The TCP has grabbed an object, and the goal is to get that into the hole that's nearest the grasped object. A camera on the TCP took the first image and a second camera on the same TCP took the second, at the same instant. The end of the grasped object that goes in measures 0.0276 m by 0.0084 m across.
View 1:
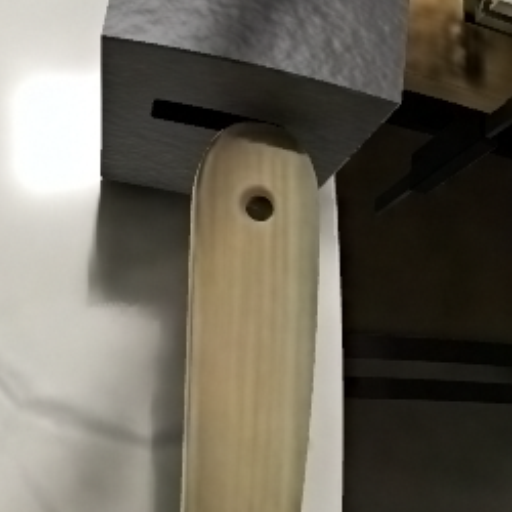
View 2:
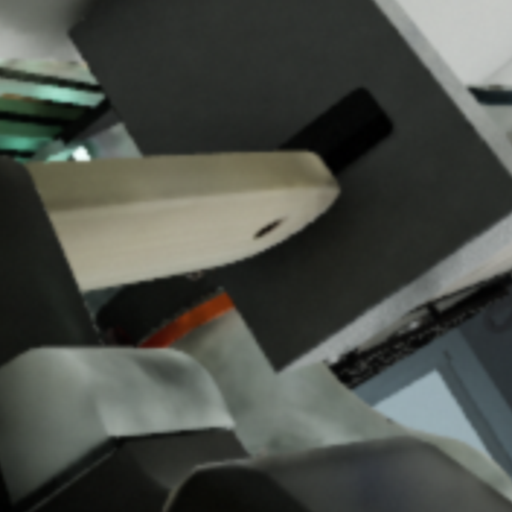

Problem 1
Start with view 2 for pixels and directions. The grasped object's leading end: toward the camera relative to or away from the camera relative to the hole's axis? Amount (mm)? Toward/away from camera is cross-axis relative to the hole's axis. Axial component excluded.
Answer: 1.2 mm away

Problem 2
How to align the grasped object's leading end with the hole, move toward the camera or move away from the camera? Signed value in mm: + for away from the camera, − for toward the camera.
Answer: -1.2

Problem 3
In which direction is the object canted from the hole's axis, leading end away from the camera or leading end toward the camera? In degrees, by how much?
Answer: 4° toward

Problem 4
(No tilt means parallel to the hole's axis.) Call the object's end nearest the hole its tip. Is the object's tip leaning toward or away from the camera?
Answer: It's leaning toward the camera.

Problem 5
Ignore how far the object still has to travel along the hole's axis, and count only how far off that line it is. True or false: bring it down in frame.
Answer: False

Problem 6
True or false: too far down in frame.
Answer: True

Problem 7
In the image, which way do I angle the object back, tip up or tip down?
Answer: Tip down

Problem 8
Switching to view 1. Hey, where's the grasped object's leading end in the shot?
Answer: [258, 126]

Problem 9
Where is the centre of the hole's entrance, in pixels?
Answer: [217, 120]

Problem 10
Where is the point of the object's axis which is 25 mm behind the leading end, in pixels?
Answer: [254, 230]

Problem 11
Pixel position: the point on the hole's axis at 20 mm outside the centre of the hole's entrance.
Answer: [203, 198]

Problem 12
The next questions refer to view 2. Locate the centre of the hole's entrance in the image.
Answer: [318, 151]

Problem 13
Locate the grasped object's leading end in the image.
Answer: [300, 205]

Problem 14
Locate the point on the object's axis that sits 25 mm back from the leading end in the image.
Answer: [245, 209]

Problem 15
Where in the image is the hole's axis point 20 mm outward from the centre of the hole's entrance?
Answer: [285, 143]

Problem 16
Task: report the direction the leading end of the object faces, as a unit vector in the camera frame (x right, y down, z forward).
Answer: [0.56, 0.09, 0.82]

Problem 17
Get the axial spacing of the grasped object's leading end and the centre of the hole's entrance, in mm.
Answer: 2.5

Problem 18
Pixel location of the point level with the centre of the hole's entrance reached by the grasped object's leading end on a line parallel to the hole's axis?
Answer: [304, 205]

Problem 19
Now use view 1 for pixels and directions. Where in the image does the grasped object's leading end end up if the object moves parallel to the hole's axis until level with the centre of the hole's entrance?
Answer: [259, 117]
